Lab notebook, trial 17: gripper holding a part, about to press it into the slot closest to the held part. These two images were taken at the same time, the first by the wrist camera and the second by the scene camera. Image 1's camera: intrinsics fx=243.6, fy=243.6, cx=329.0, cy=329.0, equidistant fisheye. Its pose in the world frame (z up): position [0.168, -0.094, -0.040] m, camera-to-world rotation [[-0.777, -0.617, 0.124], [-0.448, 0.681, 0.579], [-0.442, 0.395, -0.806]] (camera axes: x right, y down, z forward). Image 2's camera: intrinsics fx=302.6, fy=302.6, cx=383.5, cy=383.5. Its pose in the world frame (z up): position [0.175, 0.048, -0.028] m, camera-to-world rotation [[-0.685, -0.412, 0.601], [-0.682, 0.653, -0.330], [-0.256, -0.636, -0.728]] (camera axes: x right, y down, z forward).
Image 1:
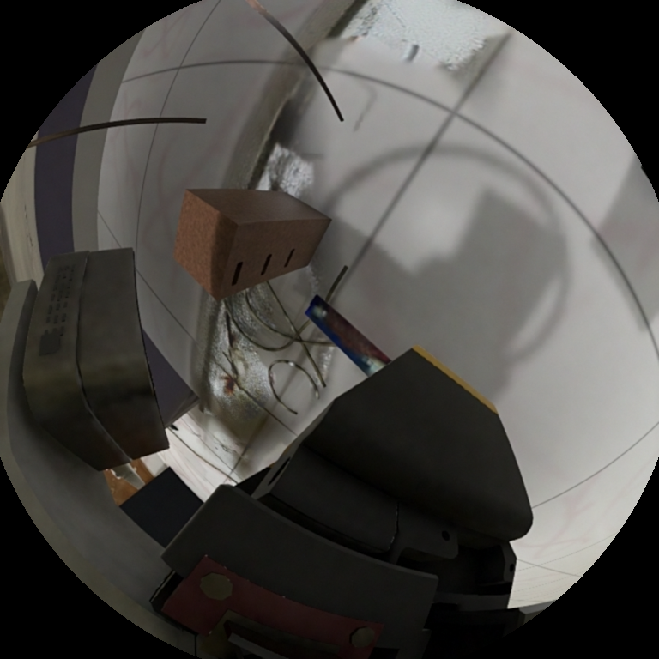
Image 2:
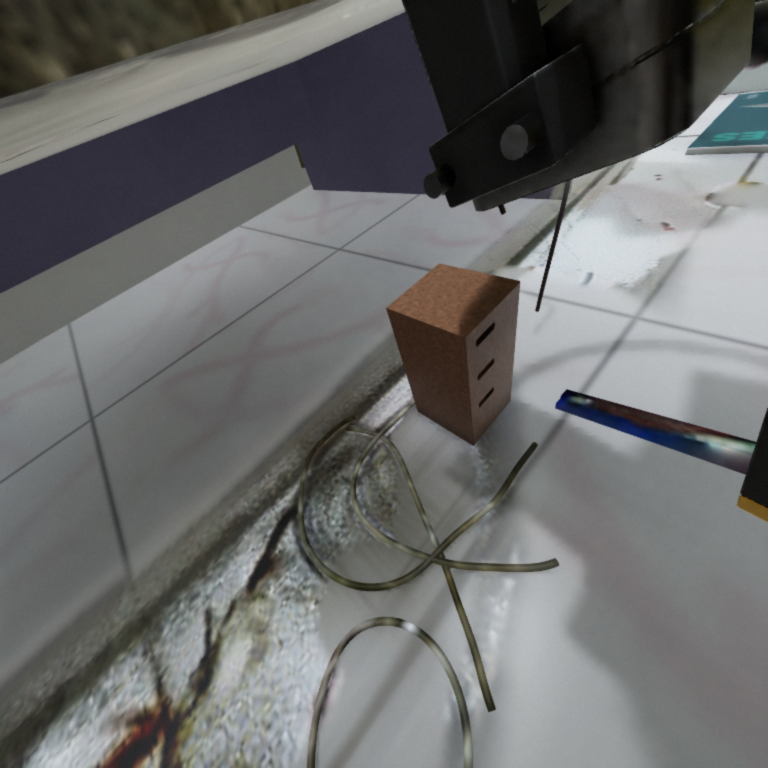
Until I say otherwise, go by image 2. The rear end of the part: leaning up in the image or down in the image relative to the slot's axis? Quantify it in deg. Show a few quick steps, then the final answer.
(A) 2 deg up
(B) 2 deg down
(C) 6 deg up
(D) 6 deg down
Leading end at [560, 398]
30 mm back along its center line: [662, 430]
If it were straight, that would be at [657, 439]
The difference has a component of 10.7 px up in the image
At about 3.28 px/mm, that's 10.7 / 3.28 = 3.3 mm
Its rear end leans asin(3.3 / 30) = 6° that way, so its leading end points down in the image
Answer: C
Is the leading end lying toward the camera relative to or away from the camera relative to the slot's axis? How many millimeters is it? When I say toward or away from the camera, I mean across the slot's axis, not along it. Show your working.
Image 2: leading end at [560, 398], slot at [486, 369]
Image 1: leading end at [310, 303], slot at [266, 264]
Let g be the gap along the axis, d the offset away from image 2's camera, and s the offset downward in image 2
s ≈ -1.0 mm
In image 2 it looks 29.0 mm out along the axis: 0.93 g + 0.37 d = 29.0
In image 1 it looks 1.6 mm across the axis (down is positive): -0.94 d + 0.34 s = 1.6
Solving: g = 32.0 mm, d = -2.1 mm
Answer: toward, 2.1 mm
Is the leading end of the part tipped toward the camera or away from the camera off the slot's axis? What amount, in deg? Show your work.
If it were straight, the part would be seen about 81° from end-on
It's seen about 74° from end-on
Its rear end leans 81 - 74 = 7° toward the camera, so its leading end points away from the camera
Answer: away, 7 deg
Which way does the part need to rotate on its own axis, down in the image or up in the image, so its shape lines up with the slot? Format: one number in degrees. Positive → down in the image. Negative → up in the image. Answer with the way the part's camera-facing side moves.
15
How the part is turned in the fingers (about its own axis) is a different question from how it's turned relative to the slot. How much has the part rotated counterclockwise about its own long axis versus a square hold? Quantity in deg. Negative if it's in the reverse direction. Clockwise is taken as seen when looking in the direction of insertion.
-15
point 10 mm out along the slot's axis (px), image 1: [280, 275]
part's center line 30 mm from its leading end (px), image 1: [357, 347]
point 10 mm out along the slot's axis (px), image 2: [506, 378]
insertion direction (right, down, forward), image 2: [-0.69, -0.41, 0.60]
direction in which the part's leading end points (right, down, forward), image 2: [-0.64, -0.29, 0.71]
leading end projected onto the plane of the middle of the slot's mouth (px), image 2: [485, 366]
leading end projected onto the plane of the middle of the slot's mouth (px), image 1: [262, 266]
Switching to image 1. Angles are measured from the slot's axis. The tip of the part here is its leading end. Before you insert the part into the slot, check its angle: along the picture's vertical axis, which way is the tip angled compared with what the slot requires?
Up
